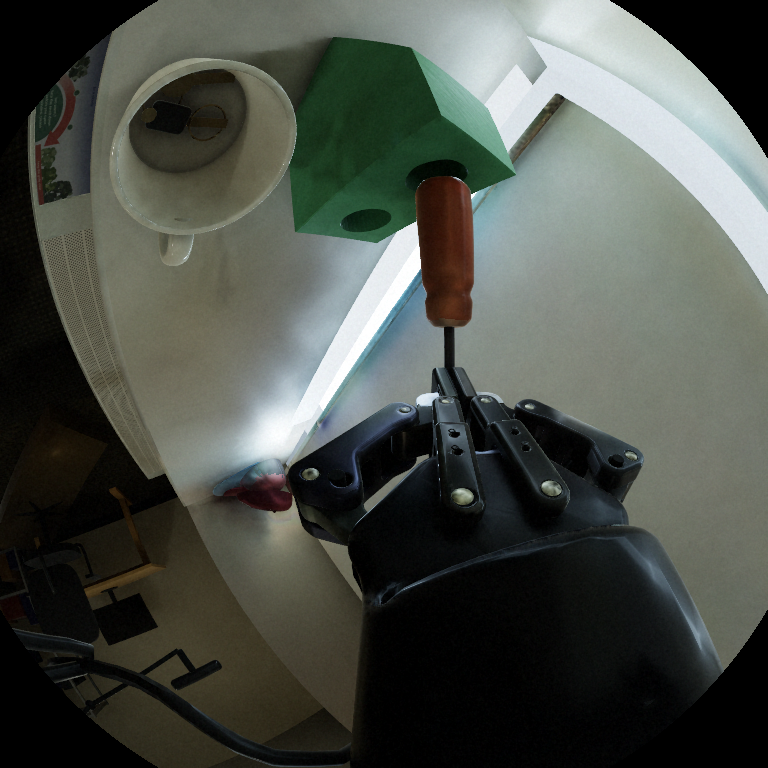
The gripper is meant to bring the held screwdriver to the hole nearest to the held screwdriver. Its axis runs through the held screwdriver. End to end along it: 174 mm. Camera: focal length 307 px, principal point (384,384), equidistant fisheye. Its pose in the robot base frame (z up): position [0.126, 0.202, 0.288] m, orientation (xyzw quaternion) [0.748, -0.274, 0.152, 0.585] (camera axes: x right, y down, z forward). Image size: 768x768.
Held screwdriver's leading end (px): (442,187)
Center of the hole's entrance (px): (436,177)
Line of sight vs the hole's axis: 58°
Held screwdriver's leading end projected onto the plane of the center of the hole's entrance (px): (440,181)

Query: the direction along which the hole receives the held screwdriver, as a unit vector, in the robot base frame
[0.45, 0.27, -0.85]

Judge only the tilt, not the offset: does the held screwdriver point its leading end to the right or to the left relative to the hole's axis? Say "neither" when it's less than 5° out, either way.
Right

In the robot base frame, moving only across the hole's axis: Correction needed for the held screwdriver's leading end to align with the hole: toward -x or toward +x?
-x

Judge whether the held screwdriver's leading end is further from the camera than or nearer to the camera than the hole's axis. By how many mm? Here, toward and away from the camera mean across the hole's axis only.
6 mm further

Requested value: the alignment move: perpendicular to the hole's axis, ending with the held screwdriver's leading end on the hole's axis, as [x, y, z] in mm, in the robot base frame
[-2.8, 5.5, 0.3]
